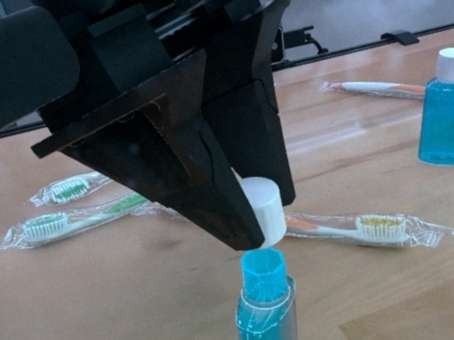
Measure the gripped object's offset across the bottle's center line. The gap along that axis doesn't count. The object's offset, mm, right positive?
-1 mm
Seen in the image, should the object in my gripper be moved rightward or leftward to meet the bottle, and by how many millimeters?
Rightward, 1 mm
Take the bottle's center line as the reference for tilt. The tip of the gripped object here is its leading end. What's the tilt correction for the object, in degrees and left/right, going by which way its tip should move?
4.8° left
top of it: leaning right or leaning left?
left
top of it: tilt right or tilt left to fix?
right
